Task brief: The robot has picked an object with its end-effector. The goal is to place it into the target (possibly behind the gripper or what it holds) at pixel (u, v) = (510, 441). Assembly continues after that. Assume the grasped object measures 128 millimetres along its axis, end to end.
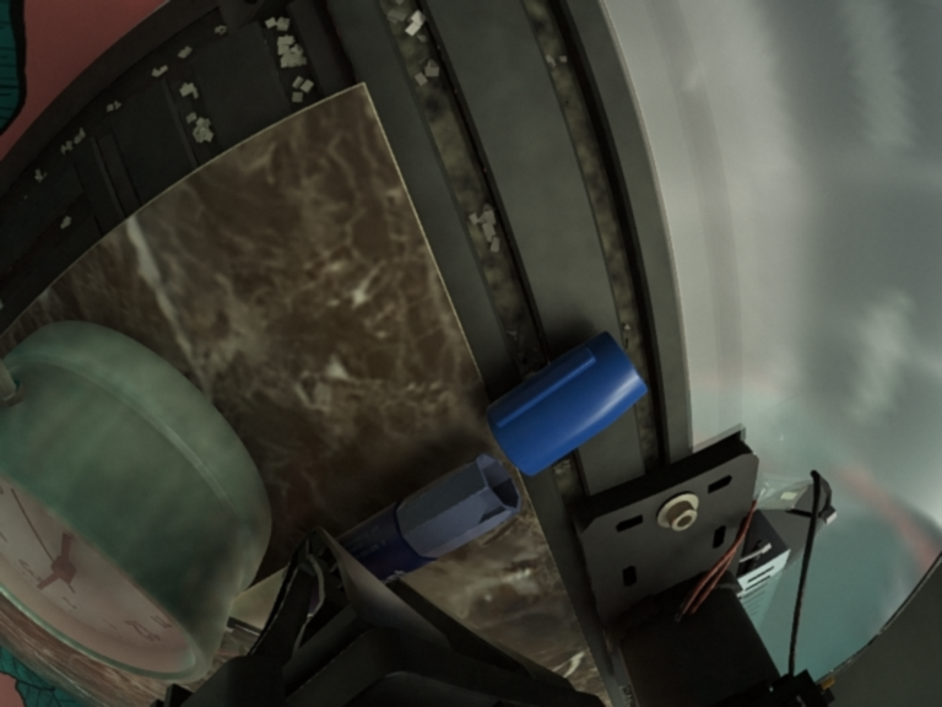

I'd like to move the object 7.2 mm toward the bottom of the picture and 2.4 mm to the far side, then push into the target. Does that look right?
No. That move goes the wrong way. Move the object 7.2 mm toward the top of the picture and 2.4 mm to the far side. Then slide it straight in.
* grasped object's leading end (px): [500, 481]
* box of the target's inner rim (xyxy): [487, 409, 532, 473]
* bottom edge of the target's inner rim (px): [531, 473]
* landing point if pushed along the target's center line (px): [523, 466]
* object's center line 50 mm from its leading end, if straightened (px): [363, 558]
